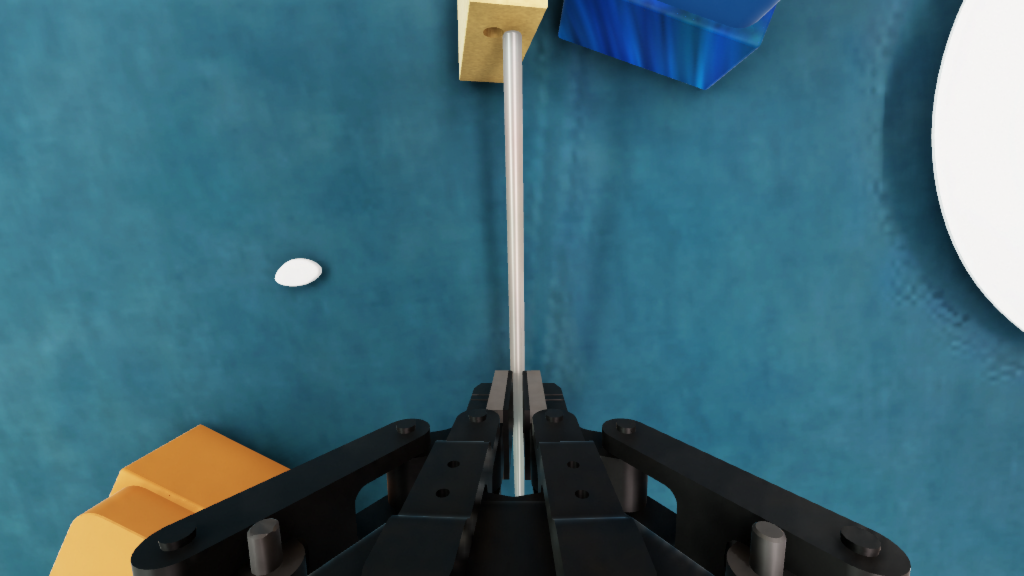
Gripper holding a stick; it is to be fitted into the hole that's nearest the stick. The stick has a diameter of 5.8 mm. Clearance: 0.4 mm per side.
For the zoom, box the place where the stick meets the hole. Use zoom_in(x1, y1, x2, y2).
zoom_in(450, 0, 620, 170)
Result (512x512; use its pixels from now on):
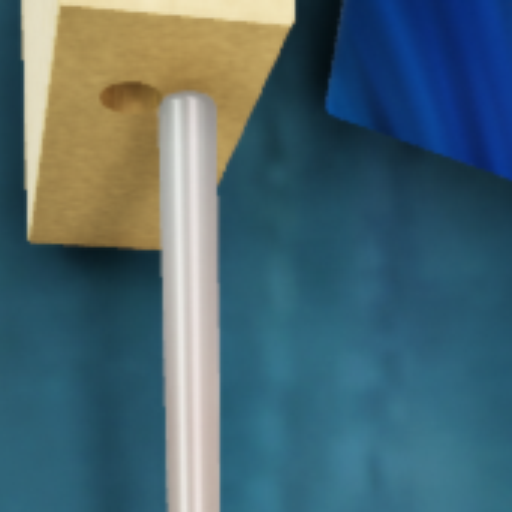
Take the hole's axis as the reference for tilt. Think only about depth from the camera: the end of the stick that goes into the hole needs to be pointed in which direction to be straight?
Away from the camera
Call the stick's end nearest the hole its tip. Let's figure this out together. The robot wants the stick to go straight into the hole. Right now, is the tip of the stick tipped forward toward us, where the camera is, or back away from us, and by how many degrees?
Forward toward us, 8 degrees.
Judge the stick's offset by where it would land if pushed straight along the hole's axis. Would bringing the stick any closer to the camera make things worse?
Yes
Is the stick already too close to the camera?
Yes
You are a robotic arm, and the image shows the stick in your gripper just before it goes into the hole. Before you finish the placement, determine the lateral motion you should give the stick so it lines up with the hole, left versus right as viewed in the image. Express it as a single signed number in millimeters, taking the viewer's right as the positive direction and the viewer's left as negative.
-6 mm
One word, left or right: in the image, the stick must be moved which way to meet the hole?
left
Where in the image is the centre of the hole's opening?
(131, 98)
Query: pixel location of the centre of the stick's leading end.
(187, 98)
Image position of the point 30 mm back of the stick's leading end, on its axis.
(192, 413)
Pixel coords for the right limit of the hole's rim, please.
(163, 98)
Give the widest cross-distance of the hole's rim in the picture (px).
64 px
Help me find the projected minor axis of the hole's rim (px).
32 px
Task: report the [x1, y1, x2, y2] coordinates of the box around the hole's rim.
[99, 81, 163, 114]
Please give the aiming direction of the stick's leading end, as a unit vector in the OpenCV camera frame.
[-0.02, -0.97, -0.25]
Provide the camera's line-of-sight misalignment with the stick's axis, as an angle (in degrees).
73 degrees
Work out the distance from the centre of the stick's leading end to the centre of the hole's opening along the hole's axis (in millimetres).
2 mm
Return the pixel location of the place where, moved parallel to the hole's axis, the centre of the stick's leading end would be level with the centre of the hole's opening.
(187, 77)
